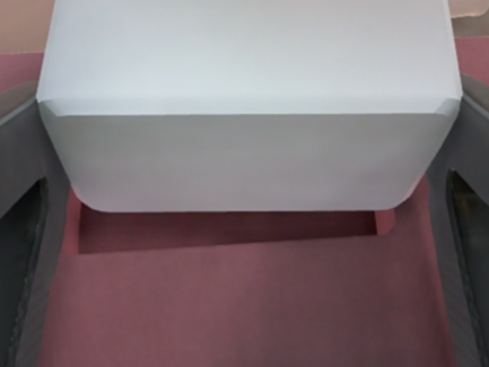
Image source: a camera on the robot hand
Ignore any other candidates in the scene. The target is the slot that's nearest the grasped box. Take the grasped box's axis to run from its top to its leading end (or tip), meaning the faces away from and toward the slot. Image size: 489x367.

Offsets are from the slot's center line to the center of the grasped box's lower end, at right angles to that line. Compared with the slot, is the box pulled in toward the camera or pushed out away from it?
Pushed out

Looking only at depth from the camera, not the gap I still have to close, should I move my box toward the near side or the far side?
Toward the near side.

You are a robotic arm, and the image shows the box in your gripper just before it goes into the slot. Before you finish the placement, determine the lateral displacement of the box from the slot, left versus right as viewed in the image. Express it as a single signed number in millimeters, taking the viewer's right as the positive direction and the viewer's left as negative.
+4.6 mm

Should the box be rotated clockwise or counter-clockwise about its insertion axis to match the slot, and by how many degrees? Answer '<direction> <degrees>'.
counter-clockwise 3

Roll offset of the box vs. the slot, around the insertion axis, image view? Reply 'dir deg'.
cw 3

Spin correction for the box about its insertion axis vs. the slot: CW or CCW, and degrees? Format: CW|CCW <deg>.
CCW 3
